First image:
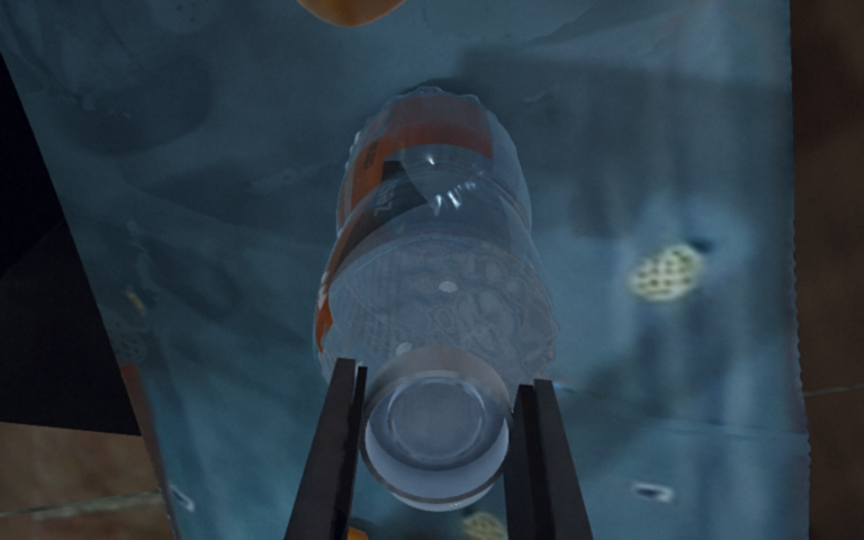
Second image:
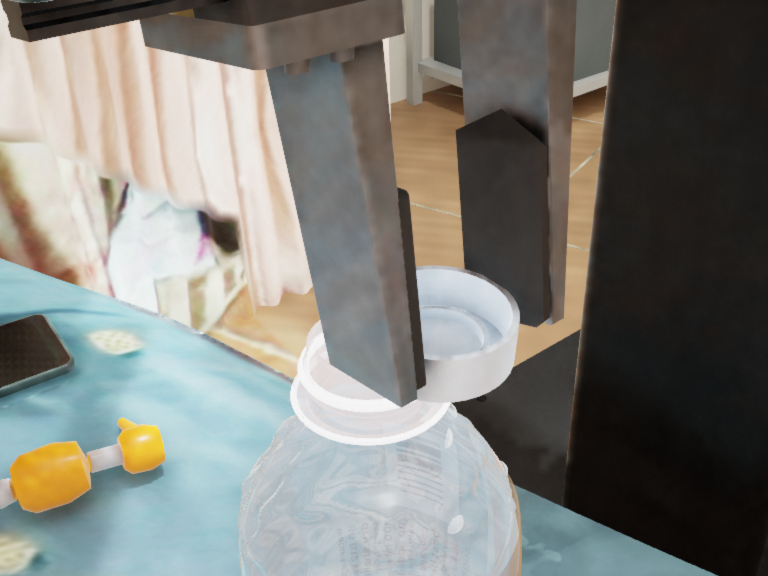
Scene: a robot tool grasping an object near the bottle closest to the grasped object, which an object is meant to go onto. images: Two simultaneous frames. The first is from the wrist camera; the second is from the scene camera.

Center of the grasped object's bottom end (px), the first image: (436, 409)
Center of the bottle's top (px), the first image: (439, 464)
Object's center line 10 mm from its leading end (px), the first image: (436, 434)
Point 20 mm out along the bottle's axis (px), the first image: (440, 522)
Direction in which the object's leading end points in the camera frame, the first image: [0.00, -0.37, 0.93]
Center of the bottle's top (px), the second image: (369, 339)
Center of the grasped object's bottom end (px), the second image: (436, 353)
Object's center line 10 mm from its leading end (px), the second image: (438, 317)
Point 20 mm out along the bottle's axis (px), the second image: (366, 266)
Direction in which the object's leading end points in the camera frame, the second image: [-0.02, 0.82, 0.57]
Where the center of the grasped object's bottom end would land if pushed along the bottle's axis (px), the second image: (436, 372)
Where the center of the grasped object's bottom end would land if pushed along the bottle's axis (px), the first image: (436, 396)
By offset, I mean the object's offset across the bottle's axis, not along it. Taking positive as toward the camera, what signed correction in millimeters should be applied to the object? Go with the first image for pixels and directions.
-20.3 mm
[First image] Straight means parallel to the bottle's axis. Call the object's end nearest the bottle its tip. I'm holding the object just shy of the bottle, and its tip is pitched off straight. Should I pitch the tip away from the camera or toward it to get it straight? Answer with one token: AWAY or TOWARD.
TOWARD
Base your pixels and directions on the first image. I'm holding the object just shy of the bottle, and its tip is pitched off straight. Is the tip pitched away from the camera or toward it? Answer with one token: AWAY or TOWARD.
AWAY
